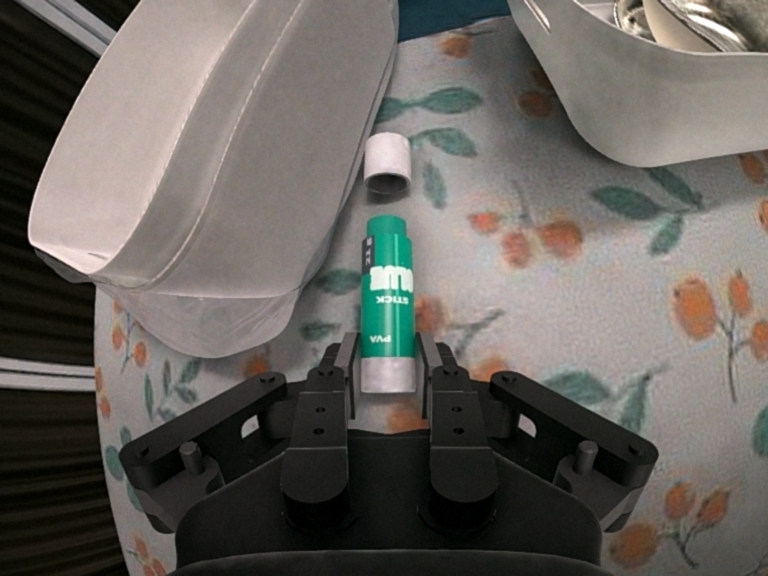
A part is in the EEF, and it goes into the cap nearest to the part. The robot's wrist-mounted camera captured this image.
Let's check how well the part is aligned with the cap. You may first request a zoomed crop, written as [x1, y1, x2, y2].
[280, 60, 580, 360]
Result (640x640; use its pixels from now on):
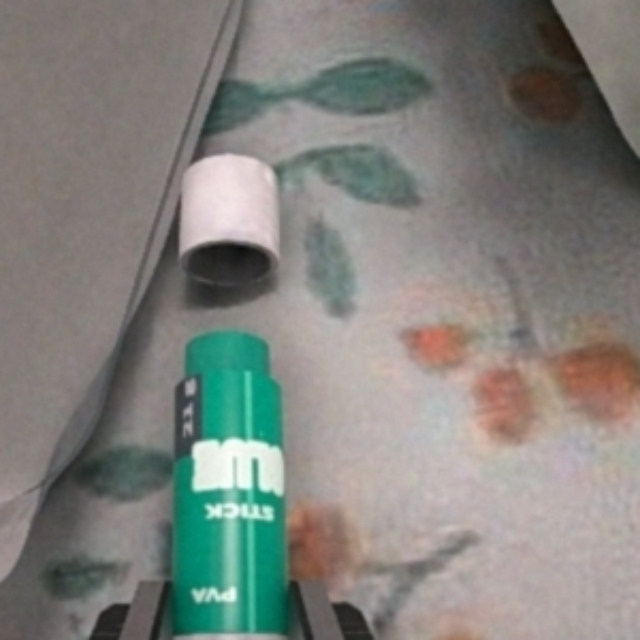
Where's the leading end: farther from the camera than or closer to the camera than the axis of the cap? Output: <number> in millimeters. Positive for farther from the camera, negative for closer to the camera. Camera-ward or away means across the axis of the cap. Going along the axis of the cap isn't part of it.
-2.2
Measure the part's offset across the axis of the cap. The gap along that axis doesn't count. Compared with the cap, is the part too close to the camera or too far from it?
Too close
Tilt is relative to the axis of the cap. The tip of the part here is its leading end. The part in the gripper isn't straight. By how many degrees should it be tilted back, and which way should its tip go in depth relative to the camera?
4°, tip toward the camera
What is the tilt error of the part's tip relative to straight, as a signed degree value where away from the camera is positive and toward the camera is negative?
+4°
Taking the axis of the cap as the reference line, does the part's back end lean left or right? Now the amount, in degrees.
1 deg right
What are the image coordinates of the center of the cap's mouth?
(229, 264)
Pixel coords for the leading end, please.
(227, 349)
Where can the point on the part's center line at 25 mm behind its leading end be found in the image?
(228, 453)
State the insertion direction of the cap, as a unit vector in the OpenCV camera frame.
[0.02, -0.98, 0.19]
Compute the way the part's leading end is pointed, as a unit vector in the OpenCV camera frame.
[-0.01, -0.96, 0.27]
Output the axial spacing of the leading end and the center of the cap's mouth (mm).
23.1
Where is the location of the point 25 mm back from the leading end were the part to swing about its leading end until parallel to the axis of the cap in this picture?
(225, 456)
